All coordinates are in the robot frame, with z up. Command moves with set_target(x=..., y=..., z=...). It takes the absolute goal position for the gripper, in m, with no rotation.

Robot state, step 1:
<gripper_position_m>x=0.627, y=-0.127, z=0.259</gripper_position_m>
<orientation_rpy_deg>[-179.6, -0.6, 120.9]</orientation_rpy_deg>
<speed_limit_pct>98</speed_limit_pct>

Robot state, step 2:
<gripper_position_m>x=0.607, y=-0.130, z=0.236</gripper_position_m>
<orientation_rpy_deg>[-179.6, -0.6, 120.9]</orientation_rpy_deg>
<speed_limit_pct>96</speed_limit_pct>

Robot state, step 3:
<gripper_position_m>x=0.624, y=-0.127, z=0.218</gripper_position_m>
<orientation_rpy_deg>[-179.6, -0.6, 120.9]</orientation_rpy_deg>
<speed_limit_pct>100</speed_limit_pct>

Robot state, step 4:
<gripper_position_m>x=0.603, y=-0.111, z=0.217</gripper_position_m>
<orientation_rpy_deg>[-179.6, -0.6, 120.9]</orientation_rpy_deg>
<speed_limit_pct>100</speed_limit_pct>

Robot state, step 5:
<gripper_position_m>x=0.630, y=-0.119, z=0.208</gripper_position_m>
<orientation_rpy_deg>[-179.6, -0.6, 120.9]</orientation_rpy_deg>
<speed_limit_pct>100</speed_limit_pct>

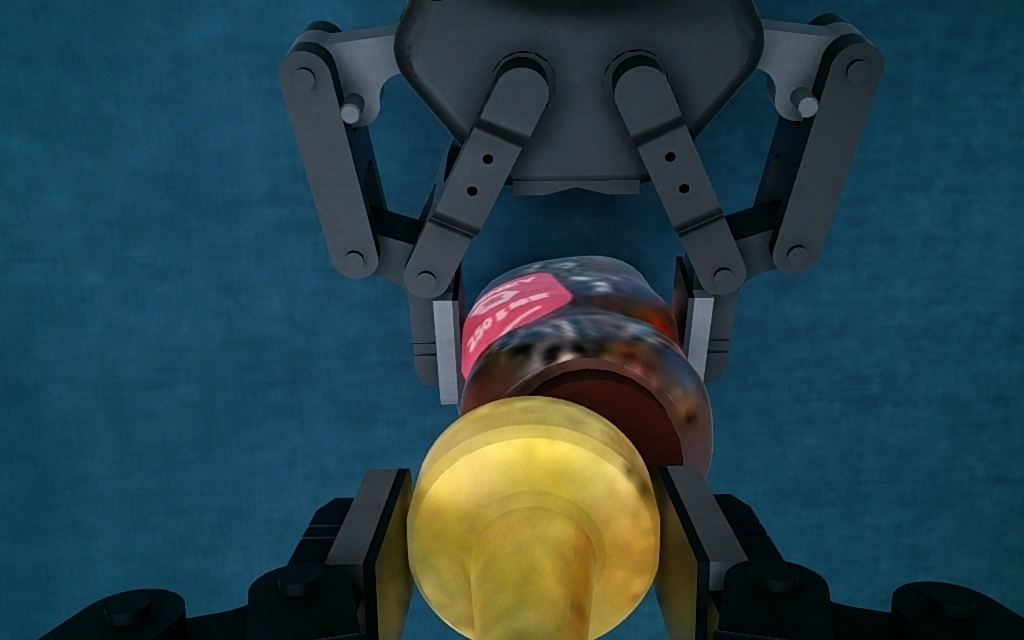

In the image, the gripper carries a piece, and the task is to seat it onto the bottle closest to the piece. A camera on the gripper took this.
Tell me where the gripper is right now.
x=0.630, y=-0.119, z=0.208
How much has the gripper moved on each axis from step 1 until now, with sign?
x=0.003, y=0.008, z=-0.051
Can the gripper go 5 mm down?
set_target(x=0.630, y=-0.119, z=0.203)
